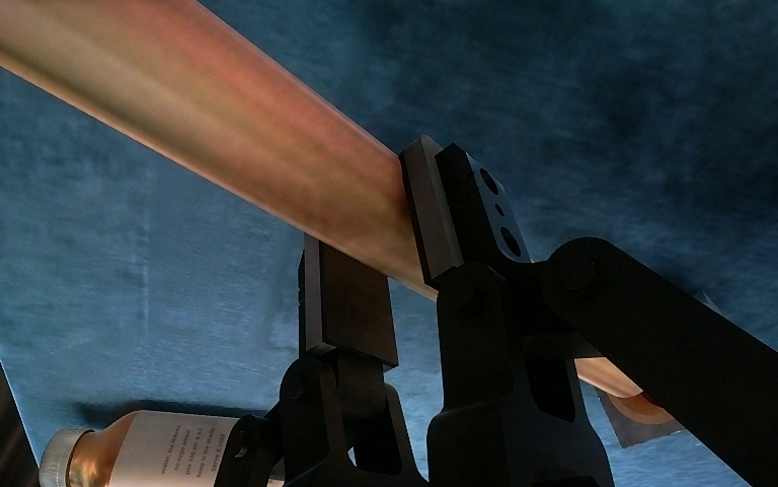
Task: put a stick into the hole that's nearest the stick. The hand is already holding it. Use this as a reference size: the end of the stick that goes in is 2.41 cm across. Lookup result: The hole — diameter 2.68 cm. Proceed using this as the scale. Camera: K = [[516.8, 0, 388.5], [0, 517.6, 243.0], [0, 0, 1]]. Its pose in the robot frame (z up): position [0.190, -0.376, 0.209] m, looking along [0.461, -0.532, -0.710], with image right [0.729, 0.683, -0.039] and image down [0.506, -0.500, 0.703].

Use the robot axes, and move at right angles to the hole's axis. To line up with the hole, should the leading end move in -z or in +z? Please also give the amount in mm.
+z, 6.3 mm

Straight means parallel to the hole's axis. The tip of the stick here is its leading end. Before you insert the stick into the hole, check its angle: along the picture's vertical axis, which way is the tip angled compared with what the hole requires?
Down

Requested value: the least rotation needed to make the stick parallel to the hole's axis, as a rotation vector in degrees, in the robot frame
[2, 15, 4]

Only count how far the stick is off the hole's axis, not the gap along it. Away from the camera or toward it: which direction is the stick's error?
Away from the camera.

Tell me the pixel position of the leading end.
(623, 369)

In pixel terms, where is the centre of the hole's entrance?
(644, 381)

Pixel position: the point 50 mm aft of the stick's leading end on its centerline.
(570, 334)

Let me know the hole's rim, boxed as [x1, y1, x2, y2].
[611, 348, 680, 415]

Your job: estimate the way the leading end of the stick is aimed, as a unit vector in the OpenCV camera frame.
[0.66, 0.40, 0.63]

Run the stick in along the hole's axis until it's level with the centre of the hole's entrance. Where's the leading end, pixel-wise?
(627, 369)
